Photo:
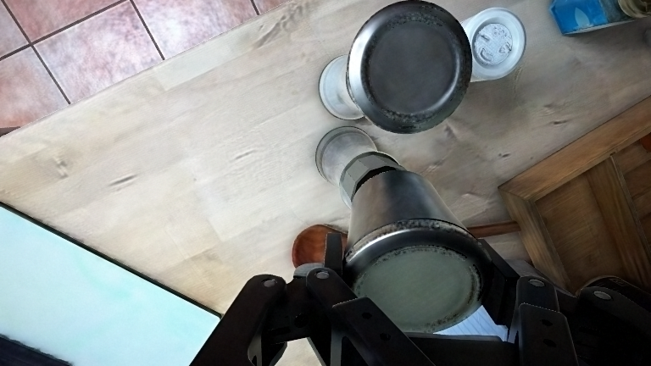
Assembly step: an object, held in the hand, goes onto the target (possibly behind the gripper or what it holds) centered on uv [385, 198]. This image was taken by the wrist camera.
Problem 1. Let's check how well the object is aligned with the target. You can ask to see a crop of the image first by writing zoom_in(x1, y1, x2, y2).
zoom_in(280, 120, 520, 360)
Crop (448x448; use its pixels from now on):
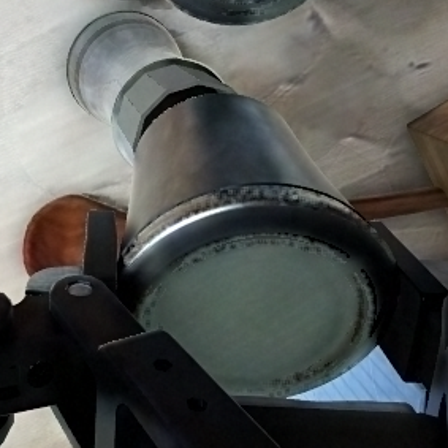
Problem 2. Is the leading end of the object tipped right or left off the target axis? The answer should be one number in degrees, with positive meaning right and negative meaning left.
6
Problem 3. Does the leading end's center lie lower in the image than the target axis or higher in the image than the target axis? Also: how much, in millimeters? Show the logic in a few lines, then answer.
Leading end at (213, 162), target at (197, 145)
Gap along the axis ≈ 17.2 mm
Pushed straight on, it lands at (198, 147)
Its miss has a component of 1.9 px down in the image
Scale that way ≈ 2.92 px/mm
Offset = 1.9 / 2.92 = 0.7 mm
So: 0.7 mm lower
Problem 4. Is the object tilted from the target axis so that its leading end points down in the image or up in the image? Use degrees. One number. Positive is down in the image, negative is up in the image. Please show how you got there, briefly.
Leading end at (213, 162)
50 mm back along its center line: (245, 285)
If it were straight, that would be at (277, 228)
The difference has a component of 61.6 px down in the image
At about 4.0 px/mm, that's 61.6 / 4.0 = 15.4 mm
Its back end leans asin(15.4 / 50) = 18° that way, so its leading end points up in the image
So: -18
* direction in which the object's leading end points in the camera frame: [0.02, -0.52, 0.86]
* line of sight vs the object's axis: 36°
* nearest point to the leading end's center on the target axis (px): (212, 160)
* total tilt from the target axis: 19°
